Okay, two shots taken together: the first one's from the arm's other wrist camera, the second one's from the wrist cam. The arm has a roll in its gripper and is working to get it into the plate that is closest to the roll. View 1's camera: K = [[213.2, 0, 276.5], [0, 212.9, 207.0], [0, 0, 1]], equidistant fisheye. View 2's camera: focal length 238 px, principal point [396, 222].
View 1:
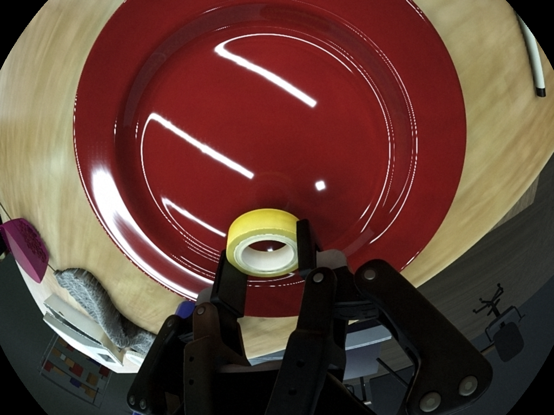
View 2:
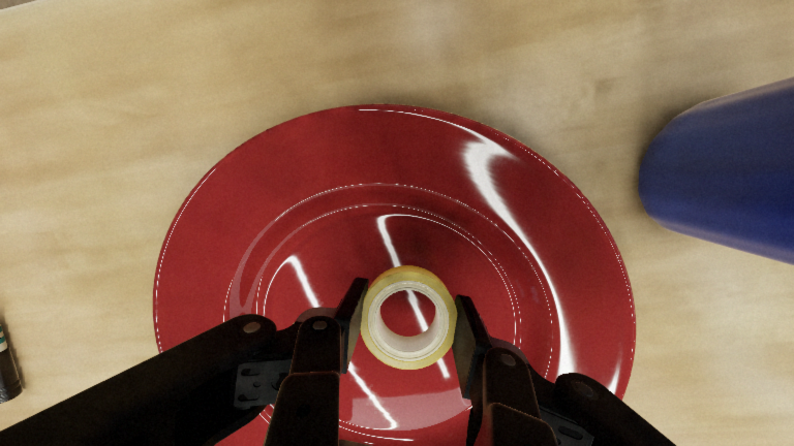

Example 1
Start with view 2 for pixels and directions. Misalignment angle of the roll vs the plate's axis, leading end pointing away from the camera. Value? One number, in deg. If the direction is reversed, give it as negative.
11.4
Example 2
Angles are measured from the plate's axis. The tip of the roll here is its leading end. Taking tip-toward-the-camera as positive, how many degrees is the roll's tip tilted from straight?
-11.4 degrees
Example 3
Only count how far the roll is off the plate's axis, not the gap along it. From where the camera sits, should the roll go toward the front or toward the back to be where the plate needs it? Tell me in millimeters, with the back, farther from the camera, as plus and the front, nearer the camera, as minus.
+33.5 mm
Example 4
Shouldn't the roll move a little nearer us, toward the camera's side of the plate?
No
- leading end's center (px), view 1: [266, 236]
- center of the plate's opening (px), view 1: [253, 177]
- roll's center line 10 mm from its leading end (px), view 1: [267, 250]
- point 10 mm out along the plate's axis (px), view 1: [250, 185]
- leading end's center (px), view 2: [407, 308]
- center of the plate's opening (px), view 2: [380, 352]
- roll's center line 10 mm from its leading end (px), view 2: [407, 316]
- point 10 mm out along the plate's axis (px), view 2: [378, 366]
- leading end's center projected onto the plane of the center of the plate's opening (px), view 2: [408, 302]
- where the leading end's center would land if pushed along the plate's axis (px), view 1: [267, 230]
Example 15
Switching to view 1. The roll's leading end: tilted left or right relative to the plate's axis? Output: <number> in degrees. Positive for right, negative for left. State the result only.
-7.1
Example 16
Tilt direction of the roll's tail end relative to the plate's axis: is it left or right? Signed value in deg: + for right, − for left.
7.1
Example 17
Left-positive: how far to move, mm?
13.4 mm
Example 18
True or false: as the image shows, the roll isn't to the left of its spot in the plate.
True
